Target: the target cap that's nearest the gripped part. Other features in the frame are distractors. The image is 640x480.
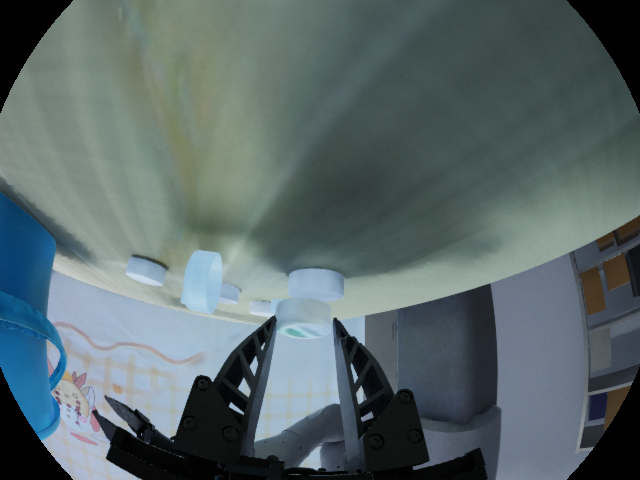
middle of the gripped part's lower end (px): x=303, y=308
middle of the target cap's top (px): x=315, y=296
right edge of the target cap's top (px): x=343, y=298
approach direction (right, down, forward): [0.04, -0.90, 0.43]
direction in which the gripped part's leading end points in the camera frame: [0.02, -0.78, 0.63]
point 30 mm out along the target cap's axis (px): x=313, y=346
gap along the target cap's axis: 0.76 cm
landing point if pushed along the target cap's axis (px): x=304, y=296

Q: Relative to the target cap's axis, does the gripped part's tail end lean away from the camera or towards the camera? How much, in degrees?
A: 14° towards

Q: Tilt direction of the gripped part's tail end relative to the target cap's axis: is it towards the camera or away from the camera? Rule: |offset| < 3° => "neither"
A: towards

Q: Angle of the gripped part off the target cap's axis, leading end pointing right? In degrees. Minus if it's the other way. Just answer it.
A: -1
